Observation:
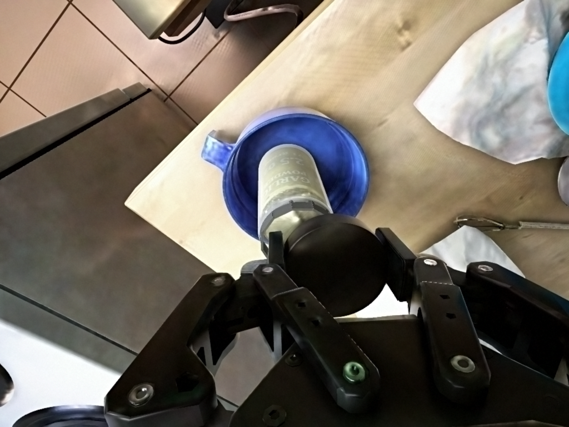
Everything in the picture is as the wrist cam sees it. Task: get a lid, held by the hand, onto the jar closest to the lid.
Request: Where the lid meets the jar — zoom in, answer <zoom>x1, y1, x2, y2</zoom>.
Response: <zoom>190, 150, 420, 380</zoom>
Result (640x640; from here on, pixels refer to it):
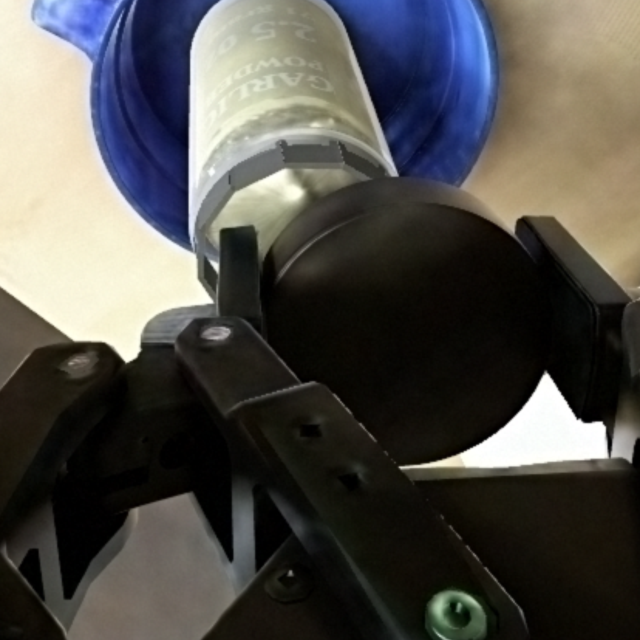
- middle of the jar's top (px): (304, 255)
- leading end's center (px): (392, 306)
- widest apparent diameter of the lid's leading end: 281 px
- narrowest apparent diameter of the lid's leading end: 245 px
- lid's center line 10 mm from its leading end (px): (403, 333)
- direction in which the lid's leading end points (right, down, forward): [-0.06, -0.33, 0.94]
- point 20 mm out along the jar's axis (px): (317, 317)
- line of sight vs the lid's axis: 30°
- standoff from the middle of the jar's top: 24.0 mm
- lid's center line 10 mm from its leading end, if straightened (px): (404, 342)
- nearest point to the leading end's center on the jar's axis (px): (320, 330)
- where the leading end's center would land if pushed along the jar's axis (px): (369, 233)
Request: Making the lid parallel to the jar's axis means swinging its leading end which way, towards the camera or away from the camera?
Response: towards
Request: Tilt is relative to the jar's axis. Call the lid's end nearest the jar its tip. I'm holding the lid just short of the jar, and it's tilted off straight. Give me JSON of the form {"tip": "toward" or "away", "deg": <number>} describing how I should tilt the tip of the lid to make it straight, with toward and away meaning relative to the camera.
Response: {"tip": "toward", "deg": 11}
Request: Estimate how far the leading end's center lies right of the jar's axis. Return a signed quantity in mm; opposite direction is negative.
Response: 14.2
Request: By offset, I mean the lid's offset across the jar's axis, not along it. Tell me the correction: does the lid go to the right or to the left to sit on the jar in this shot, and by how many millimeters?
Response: To the left, 14.2 millimeters
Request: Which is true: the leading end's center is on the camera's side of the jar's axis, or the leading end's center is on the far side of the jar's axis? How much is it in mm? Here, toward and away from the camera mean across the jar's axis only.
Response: camera's side, 1.5 mm
